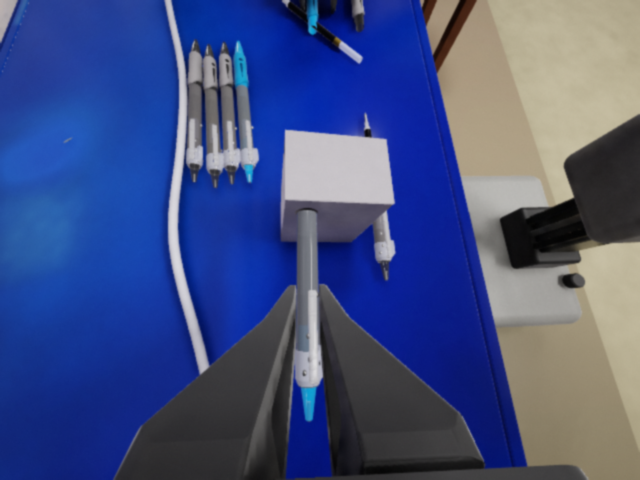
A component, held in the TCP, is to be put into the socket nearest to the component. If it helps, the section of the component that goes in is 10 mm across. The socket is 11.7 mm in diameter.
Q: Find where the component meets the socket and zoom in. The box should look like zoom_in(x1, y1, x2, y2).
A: zoom_in(250, 190, 360, 300)
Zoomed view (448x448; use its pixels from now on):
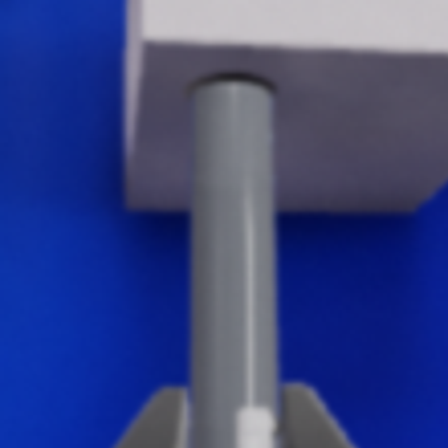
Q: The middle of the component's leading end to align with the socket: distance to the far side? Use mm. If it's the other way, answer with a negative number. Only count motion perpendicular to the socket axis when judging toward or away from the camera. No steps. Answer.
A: 3
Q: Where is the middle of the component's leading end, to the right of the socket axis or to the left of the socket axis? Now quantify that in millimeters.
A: 0 mm
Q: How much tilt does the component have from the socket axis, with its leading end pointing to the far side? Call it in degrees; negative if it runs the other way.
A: -1
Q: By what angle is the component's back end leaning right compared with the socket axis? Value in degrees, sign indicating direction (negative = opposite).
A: -1
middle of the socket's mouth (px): [230, 91]
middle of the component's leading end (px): [231, 95]
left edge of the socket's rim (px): [183, 92]
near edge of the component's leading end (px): [230, 80]
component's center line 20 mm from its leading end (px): [233, 254]
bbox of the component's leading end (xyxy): [191, 80, 271, 109]
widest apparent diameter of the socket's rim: 93 px
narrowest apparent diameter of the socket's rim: 35 px
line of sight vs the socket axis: 68°
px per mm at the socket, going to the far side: 3.0
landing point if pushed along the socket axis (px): [231, 84]
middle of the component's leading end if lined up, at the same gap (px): [230, 103]
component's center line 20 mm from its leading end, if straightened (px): [235, 253]
